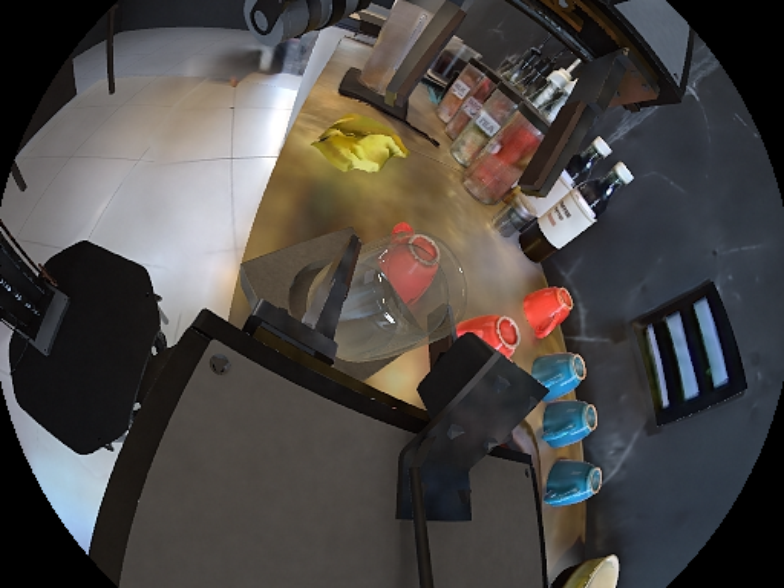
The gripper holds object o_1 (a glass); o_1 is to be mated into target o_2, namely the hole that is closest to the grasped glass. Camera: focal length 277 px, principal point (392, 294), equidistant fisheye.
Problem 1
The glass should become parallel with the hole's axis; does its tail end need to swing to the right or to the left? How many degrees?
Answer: Left, 7°
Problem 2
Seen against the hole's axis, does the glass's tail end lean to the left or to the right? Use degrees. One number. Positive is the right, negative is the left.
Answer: 7
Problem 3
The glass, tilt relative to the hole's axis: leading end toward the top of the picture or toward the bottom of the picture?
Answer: Up
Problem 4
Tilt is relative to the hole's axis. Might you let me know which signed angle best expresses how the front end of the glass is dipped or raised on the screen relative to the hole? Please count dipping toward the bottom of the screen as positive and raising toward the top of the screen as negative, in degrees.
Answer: -13°
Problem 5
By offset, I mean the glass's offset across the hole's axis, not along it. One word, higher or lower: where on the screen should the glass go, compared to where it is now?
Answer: higher
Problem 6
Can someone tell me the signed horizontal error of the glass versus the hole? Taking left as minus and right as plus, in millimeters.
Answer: +11 mm
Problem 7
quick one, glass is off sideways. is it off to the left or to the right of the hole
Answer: to the right
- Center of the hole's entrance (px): (338, 301)
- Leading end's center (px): (356, 309)
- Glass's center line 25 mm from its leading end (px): (373, 303)
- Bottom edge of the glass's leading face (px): (349, 361)
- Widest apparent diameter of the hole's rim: 99 px
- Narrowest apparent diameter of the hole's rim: 86 px
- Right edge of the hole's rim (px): (384, 311)
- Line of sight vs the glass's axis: 27°
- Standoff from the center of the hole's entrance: 13 mm
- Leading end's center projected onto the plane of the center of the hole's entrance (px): (351, 315)
